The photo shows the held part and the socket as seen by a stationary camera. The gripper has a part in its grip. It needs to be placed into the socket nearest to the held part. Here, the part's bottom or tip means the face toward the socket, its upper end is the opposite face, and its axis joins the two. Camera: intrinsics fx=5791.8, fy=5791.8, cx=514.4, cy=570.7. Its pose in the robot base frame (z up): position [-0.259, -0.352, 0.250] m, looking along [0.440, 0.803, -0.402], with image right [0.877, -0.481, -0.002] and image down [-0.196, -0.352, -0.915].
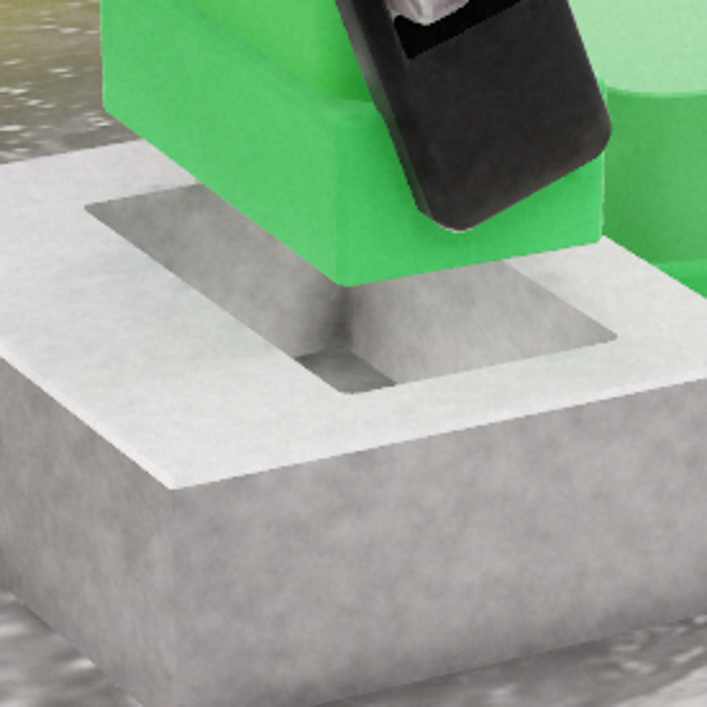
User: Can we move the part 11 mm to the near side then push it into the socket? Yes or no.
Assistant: Yes. It's already straight, so go ahead.
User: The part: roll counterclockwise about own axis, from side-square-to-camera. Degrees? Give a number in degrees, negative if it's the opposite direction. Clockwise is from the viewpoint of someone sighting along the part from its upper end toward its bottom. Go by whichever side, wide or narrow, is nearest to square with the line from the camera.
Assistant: 26
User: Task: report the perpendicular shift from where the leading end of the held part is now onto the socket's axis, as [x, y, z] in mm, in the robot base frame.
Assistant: [-5.3, -9.4, 0.0]
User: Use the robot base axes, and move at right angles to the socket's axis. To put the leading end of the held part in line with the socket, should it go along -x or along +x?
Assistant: -x
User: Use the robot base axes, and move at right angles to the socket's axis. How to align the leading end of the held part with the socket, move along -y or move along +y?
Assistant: -y
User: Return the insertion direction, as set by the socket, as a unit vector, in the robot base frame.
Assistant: [0.00, 0.00, -1.00]
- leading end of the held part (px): [345, 173]
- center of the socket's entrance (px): [343, 270]
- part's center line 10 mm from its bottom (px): [345, 86]
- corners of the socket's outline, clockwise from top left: [78, 205], [341, 157], [624, 339], [344, 396]
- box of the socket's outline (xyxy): [78, 157, 624, 396]
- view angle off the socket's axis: 69°
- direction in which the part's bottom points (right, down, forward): [-0.01, 0.91, 0.40]
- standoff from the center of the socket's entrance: 7 mm
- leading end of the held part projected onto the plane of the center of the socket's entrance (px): [346, 235]
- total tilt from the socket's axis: 1°
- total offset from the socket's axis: 11 mm
